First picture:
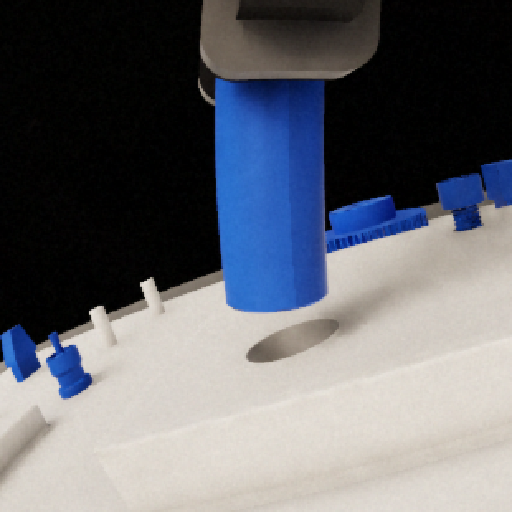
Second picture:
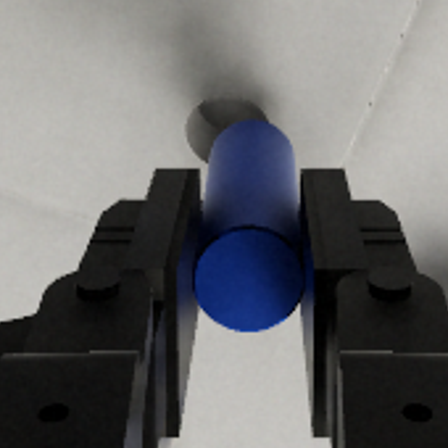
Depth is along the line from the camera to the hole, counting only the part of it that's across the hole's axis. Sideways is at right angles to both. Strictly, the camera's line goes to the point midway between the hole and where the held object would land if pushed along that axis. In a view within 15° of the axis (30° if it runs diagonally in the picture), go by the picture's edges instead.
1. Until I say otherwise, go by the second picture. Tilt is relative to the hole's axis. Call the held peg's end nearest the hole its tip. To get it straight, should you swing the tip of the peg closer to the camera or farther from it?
closer
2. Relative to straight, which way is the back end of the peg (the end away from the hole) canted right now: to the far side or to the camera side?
Camera side
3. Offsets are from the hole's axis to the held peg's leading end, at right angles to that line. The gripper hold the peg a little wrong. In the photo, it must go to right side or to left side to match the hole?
Left side
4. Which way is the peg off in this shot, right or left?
It's off to the right.
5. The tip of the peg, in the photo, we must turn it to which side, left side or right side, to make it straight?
right
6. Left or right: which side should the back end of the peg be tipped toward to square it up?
Left
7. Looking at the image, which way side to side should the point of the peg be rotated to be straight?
Right
